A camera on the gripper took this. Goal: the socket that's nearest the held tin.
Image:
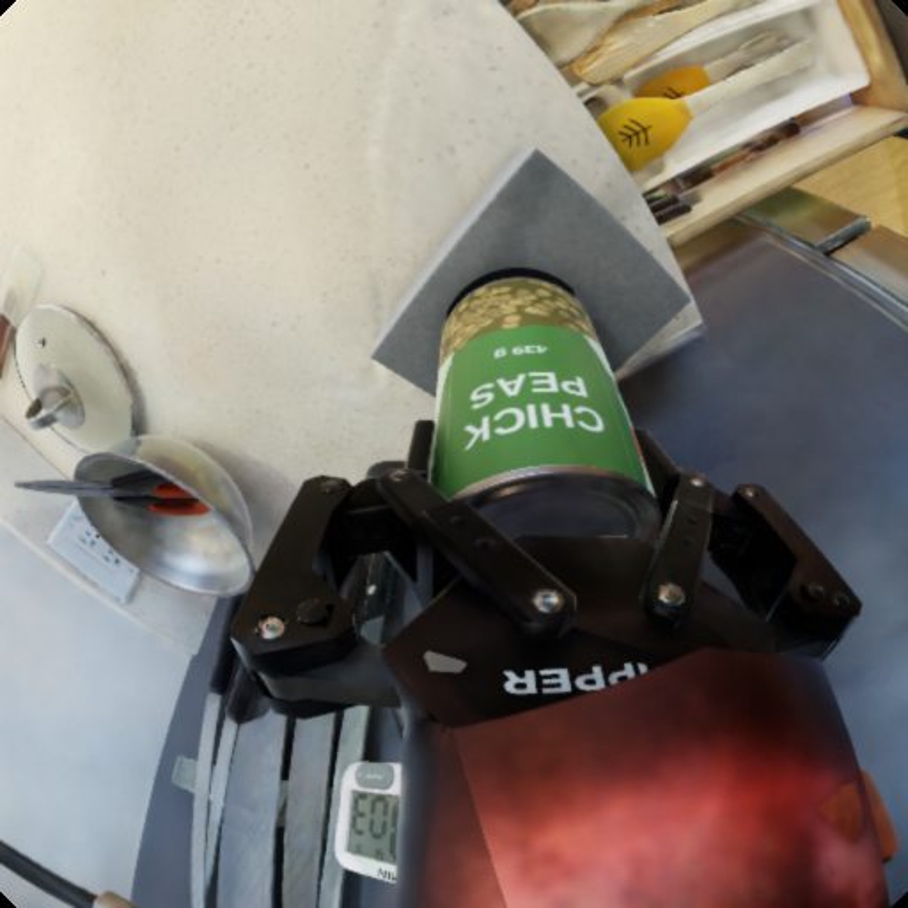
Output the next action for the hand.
Swing the held tin's rear end 7° to the near side, pivoting on its leading end. Then guide it straight in.
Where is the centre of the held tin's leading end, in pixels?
(517, 345)
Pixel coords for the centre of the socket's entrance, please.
(517, 339)
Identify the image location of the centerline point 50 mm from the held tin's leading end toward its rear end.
(528, 414)
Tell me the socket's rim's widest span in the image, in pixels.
149 px
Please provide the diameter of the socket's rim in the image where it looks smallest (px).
133 px
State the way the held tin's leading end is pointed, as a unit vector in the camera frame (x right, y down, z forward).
[0.02, -0.74, 0.67]
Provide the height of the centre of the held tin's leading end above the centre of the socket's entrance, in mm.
7.3 mm
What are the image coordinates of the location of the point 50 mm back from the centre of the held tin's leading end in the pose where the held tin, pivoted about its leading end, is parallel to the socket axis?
(527, 402)
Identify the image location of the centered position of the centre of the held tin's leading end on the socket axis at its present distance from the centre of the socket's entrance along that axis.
(518, 346)
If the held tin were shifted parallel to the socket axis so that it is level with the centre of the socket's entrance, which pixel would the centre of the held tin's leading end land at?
(516, 339)
